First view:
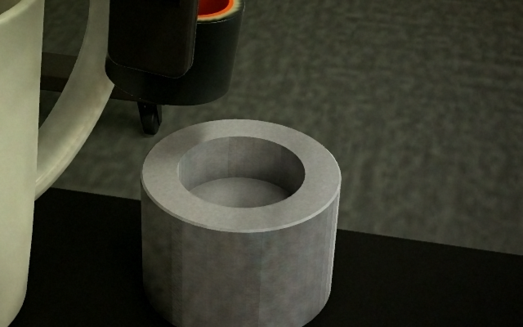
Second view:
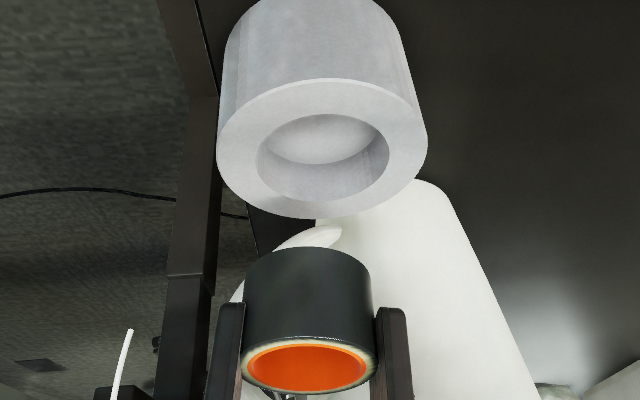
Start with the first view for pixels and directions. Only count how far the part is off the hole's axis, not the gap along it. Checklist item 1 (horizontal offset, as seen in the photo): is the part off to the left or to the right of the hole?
Left
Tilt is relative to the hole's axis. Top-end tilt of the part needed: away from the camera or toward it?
The top end needs tilting 1.7° toward the camera.
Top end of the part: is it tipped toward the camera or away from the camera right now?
away
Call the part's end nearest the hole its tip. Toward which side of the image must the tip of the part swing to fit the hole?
Right
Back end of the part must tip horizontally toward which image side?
Left
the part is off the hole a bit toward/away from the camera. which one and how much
away, 11 mm
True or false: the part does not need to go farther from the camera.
True
